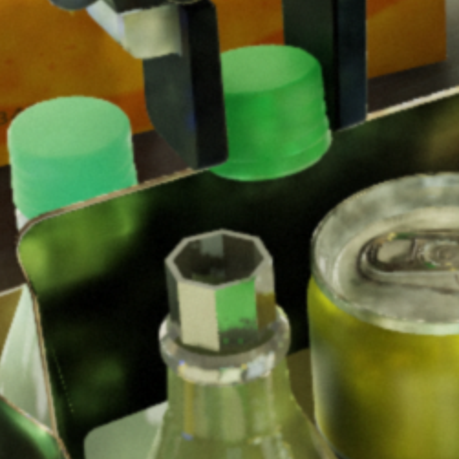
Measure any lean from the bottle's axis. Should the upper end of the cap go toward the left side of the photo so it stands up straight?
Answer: No

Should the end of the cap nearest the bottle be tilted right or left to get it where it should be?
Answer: left

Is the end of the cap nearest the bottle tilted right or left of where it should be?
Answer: right

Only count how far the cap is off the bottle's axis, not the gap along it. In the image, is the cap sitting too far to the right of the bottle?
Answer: Yes

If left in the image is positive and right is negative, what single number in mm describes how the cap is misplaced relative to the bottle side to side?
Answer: -10.5 mm

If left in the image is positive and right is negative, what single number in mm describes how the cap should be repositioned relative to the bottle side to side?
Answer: +10.5 mm

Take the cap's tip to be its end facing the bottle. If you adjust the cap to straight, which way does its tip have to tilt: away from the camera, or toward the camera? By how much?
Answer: Away from the camera, 8.5 degrees

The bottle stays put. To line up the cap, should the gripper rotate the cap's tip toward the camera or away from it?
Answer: Rotate the tip 8.5° away from the camera.

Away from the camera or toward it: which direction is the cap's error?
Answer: Away from the camera.

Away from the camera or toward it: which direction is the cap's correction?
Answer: Toward the camera.

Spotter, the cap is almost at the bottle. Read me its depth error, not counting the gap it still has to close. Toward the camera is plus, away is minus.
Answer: -6.8 mm
